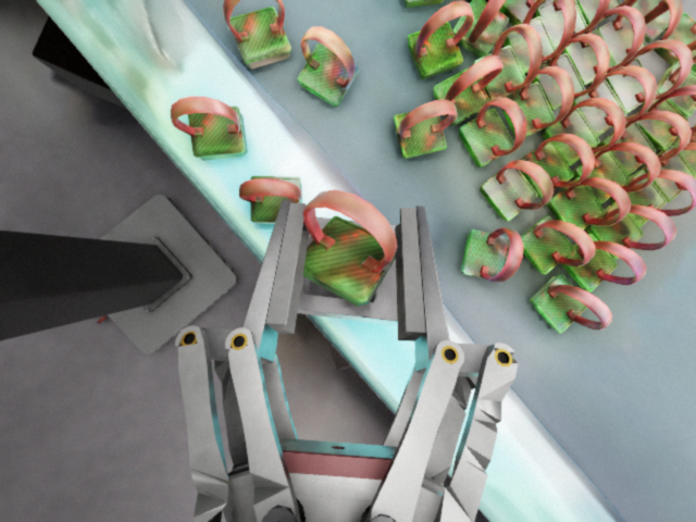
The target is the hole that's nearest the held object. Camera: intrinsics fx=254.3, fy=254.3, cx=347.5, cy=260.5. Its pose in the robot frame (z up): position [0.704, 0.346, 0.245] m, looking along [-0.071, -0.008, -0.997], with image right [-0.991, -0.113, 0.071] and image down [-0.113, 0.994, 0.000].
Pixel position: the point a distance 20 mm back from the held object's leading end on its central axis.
(347, 242)
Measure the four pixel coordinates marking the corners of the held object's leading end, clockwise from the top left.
(334, 224), (398, 254), (364, 310), (295, 272)
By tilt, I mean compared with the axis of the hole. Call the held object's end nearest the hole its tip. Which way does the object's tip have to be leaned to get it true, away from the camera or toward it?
Away
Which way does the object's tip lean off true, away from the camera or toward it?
Toward
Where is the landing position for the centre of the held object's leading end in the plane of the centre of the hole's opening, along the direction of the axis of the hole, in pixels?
(348, 268)
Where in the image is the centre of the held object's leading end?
(348, 263)
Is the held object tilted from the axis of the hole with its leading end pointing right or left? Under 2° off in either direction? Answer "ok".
left
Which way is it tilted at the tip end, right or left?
left
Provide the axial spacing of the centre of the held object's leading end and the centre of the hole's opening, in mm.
11.3
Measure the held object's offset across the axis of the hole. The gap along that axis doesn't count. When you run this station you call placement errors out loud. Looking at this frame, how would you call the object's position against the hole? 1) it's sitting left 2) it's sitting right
2
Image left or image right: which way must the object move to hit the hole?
Image left
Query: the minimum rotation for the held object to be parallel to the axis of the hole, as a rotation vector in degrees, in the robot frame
[-16, -1, 2]
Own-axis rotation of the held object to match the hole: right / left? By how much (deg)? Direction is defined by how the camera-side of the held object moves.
24° right
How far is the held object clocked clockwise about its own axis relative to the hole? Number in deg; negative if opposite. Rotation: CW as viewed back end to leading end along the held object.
+24
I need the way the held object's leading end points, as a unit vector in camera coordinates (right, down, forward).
[0.01, 0.54, 0.84]
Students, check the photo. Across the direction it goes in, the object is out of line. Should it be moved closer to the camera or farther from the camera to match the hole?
Farther
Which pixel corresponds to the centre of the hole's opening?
(342, 264)
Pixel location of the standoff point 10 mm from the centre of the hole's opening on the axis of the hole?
(342, 259)
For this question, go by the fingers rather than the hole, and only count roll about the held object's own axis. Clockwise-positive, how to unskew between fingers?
-28°
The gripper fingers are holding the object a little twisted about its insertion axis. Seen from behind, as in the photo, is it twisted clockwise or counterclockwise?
Clockwise
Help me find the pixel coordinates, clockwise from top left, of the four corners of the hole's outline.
(308, 228), (386, 236), (380, 303), (296, 293)
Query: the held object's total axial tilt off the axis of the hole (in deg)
16
